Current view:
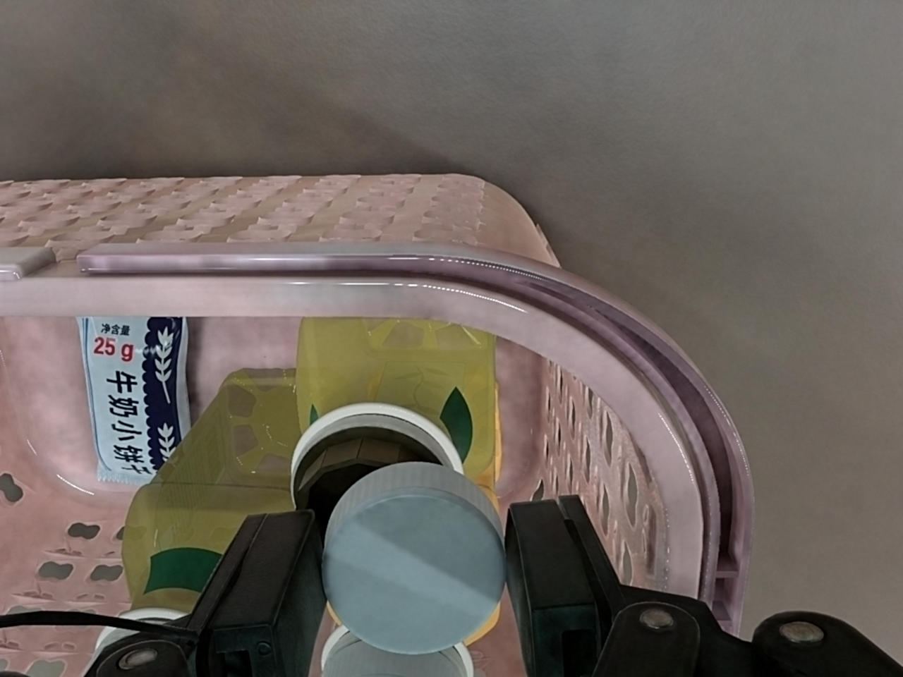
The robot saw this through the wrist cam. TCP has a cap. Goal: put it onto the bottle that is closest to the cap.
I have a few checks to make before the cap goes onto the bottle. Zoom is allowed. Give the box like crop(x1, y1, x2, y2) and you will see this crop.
crop(220, 307, 590, 677)
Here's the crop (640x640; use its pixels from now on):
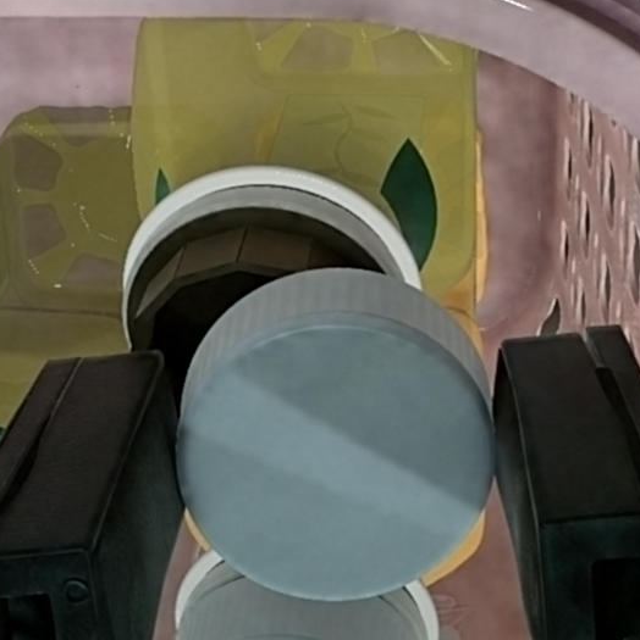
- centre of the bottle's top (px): (254, 370)
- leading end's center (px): (337, 410)
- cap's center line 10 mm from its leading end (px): (336, 452)
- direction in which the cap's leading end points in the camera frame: [-0.04, -0.23, 0.97]
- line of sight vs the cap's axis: 29°
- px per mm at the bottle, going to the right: 7.8
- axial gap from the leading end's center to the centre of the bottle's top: 4.2 mm
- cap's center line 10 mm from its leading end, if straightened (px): (328, 465)
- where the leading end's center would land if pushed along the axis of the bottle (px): (340, 389)
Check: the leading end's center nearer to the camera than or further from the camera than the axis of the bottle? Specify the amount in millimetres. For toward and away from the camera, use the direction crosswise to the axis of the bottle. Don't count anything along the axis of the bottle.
further, 0.3 mm
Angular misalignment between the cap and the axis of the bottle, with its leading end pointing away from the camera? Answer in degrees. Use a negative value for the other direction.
12
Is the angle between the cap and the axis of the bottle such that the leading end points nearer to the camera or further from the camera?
further
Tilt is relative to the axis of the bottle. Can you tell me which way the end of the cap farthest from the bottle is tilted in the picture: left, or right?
Right
